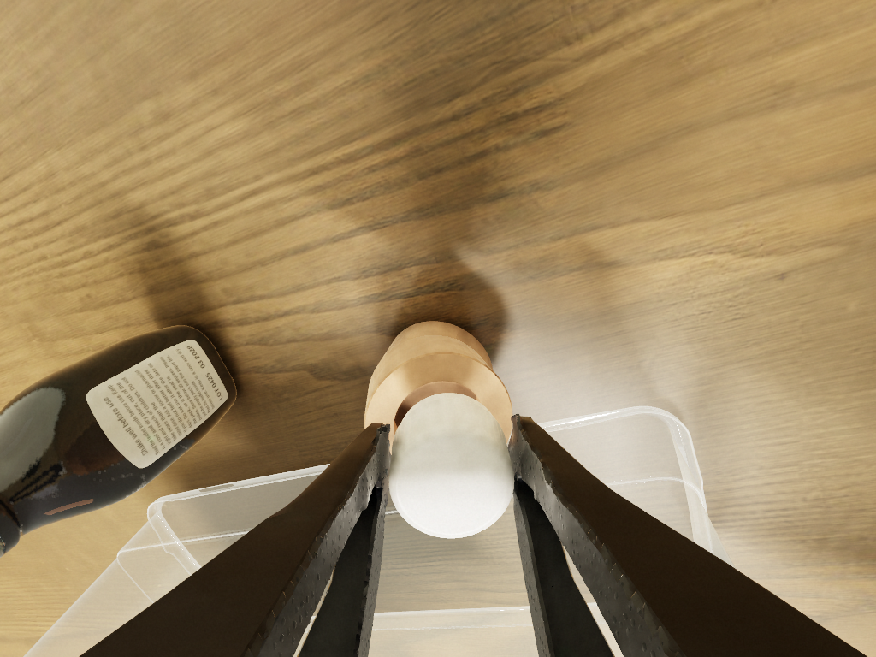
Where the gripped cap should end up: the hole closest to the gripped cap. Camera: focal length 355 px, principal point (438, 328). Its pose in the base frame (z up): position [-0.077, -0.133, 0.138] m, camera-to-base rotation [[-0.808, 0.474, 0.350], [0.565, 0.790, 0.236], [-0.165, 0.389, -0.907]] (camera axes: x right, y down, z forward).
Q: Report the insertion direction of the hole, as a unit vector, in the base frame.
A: [0.35, -0.02, -0.94]
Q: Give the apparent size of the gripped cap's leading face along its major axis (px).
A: 101 px
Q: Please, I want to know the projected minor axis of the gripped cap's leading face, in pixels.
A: 91 px
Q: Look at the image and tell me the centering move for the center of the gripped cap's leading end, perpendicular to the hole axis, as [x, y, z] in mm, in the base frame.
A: [2.3, 4.0, 0.8]
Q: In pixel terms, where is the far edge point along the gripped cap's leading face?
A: (461, 482)
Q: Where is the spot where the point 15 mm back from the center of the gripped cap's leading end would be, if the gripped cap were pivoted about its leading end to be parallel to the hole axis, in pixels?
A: (458, 470)
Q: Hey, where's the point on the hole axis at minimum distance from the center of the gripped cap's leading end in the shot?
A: (449, 454)
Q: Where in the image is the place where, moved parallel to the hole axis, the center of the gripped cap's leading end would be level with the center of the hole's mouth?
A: (439, 412)
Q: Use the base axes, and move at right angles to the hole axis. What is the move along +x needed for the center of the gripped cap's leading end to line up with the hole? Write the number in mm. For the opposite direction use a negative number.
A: +2.3
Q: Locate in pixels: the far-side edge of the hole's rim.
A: (453, 464)
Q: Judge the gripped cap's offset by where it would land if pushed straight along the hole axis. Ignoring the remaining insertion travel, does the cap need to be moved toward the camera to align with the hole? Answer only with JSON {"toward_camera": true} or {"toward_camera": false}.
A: {"toward_camera": false}
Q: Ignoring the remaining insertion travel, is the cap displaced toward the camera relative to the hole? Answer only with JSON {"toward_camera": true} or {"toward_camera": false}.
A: {"toward_camera": true}
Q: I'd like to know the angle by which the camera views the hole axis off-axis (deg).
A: 28.7°
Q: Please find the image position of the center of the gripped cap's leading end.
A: (448, 439)
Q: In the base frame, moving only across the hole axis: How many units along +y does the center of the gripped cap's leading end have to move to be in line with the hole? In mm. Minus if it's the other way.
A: +4.0
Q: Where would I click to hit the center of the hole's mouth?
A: (440, 425)
